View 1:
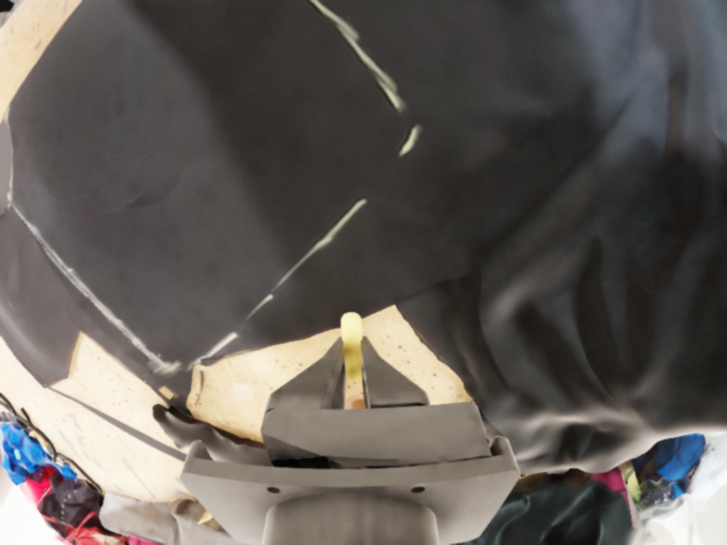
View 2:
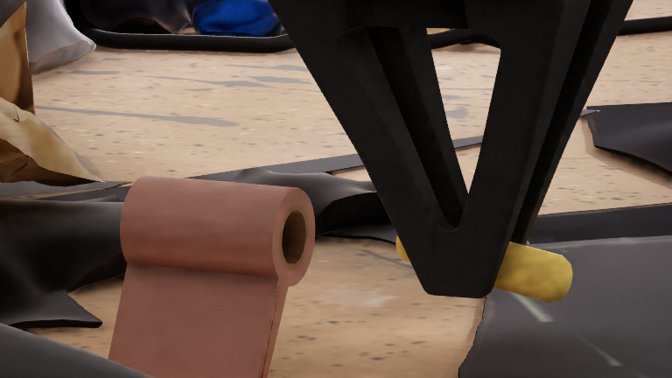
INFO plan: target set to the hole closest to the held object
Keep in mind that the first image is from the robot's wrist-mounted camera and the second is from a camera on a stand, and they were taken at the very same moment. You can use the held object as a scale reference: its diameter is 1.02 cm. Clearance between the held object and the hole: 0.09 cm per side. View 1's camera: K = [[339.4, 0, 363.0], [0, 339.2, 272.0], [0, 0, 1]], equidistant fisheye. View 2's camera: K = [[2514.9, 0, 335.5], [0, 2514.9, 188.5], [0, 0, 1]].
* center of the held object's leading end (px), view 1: (354, 379)
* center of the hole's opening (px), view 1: (360, 406)
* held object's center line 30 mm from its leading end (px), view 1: (351, 330)
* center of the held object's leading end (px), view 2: (400, 237)
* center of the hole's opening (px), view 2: (294, 237)
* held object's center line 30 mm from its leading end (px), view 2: (528, 271)
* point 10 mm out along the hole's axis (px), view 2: (335, 241)
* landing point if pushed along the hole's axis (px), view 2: (298, 227)
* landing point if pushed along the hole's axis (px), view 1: (356, 408)

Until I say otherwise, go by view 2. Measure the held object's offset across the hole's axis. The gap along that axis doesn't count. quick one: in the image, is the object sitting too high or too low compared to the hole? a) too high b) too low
a

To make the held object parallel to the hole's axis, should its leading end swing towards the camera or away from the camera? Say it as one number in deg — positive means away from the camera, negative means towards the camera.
2

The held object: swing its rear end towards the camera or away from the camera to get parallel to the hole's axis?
towards

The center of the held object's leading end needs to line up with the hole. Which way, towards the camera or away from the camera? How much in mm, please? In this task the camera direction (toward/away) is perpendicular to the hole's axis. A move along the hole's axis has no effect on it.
towards, 1.8 mm

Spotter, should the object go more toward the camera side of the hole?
Yes

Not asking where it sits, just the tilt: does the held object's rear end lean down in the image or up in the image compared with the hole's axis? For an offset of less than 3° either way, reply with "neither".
down

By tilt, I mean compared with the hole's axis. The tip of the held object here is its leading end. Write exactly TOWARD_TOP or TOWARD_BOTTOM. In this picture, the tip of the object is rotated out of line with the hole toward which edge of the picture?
TOWARD_TOP
